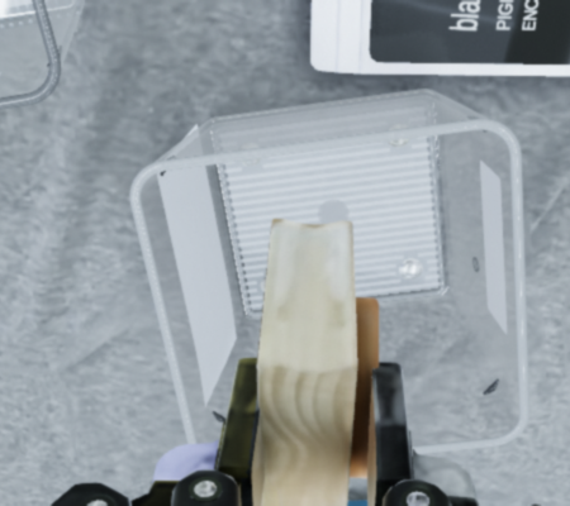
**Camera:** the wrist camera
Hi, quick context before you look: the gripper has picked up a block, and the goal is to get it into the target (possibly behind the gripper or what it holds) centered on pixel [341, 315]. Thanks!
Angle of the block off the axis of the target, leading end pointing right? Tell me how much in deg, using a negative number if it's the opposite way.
+2

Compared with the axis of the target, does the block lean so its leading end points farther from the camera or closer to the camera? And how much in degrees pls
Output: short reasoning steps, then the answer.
If it were straight, the block would be seen about 28° from end-on
It's seen about 40° from end-on
Its tail end leans 40 - 28 = 12° farther from the camera, so its leading end points closer to the camera
So: 12 degrees closer

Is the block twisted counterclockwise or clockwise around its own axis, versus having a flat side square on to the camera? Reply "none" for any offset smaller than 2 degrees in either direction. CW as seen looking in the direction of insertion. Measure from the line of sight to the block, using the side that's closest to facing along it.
none

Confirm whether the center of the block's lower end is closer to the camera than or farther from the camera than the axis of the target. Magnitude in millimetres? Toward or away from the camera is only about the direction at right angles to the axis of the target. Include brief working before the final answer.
Leading end at [309, 297], target at [341, 315]
Gap along the axis ≈ 10.0 mm
Pushed straight in, it lands at [309, 280]
Its miss has a component of 36.5 px closer to the camera
Scale that way ≈ 3.24 px/mm
Offset = 36.5 / 3.24 = 11.3 mm
So: 11.3 mm closer

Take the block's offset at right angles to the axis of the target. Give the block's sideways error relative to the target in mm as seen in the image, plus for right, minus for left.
-8.1 mm
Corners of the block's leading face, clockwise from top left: [271, 216], [352, 219], [343, 368], [272, 366]
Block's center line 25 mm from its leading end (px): [307, 366]
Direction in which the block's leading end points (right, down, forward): [0.04, -0.60, 0.80]
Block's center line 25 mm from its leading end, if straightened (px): [310, 348]
